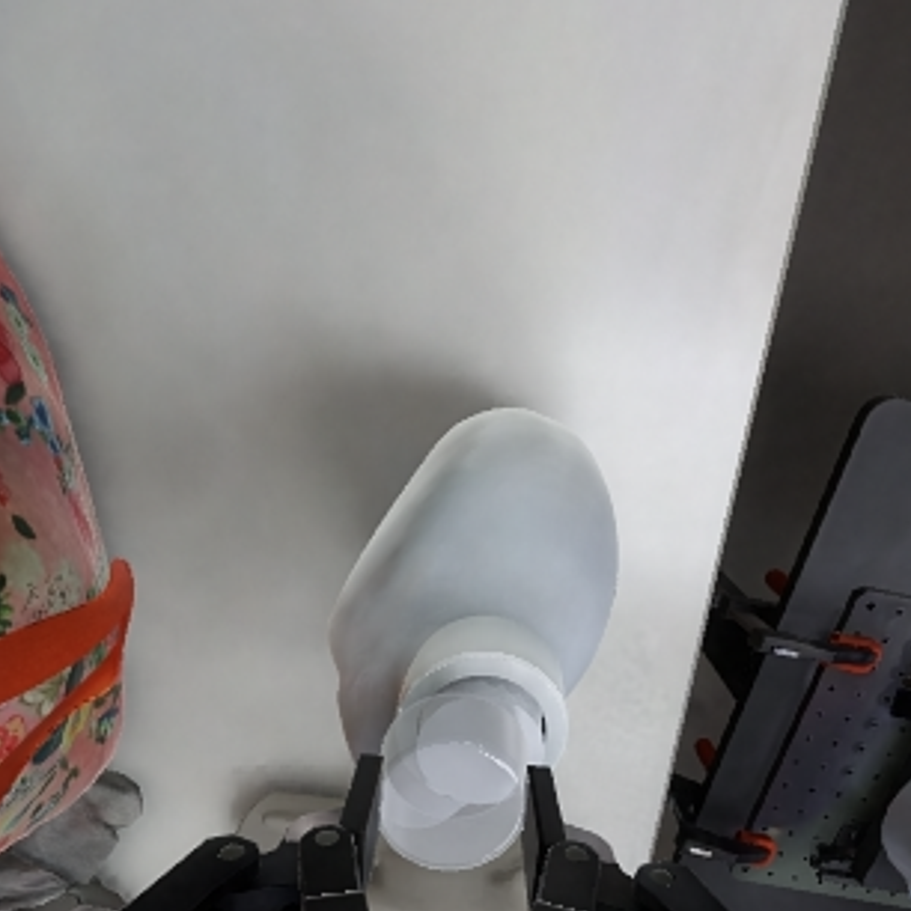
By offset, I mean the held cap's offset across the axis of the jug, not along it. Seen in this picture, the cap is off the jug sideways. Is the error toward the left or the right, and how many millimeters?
Toward the left, 7.8 mm

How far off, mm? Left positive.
7.8 mm

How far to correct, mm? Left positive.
-7.8 mm
